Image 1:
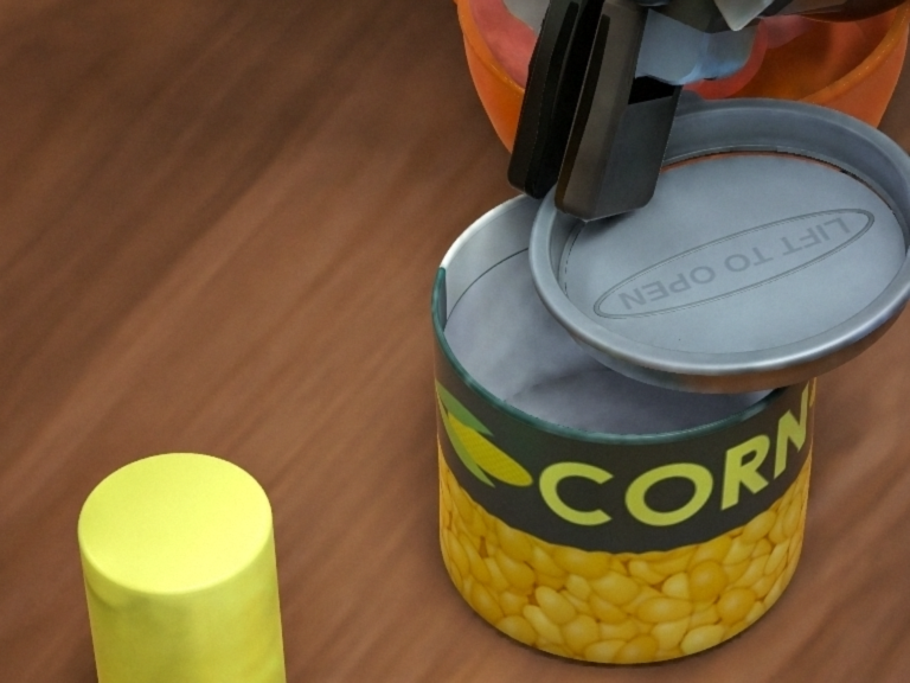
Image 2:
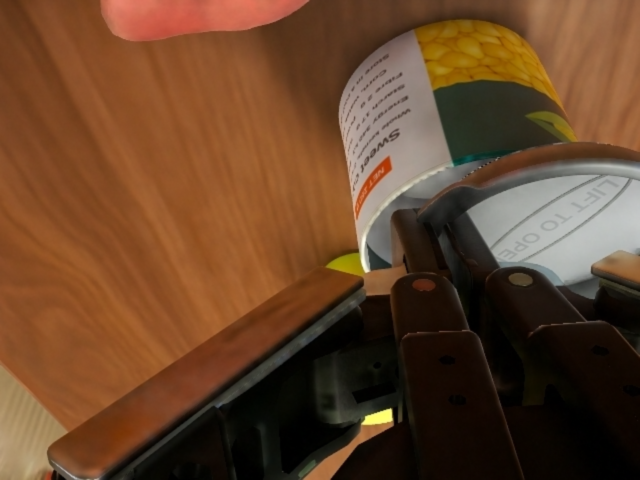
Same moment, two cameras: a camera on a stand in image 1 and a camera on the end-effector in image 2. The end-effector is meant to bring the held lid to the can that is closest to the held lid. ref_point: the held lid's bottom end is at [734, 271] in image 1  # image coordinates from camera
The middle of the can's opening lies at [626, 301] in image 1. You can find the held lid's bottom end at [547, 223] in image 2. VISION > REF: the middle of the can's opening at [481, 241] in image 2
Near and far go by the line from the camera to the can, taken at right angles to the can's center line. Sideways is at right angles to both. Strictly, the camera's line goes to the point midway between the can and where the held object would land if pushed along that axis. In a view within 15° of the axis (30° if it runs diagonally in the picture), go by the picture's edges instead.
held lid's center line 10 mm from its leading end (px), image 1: [729, 224]
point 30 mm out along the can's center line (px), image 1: [629, 163]
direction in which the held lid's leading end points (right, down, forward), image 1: [0.14, 0.74, 0.66]
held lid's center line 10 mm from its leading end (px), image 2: [554, 256]
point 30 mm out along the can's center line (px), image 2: [510, 337]
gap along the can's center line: 5.3 mm
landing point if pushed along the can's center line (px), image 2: [541, 207]
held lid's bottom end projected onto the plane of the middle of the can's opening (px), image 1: [733, 295]
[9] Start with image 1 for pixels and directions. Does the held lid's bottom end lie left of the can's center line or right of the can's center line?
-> right
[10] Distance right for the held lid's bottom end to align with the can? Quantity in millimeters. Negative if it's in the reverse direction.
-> -17.7
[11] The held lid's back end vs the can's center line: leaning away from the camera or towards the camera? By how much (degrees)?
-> 1 deg away
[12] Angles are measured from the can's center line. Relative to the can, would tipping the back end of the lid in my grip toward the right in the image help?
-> Yes
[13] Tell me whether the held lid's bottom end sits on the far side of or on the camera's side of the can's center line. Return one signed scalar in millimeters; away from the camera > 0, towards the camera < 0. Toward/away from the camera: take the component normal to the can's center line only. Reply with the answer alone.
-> 2.5
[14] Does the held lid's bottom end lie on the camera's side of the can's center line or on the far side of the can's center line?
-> far side
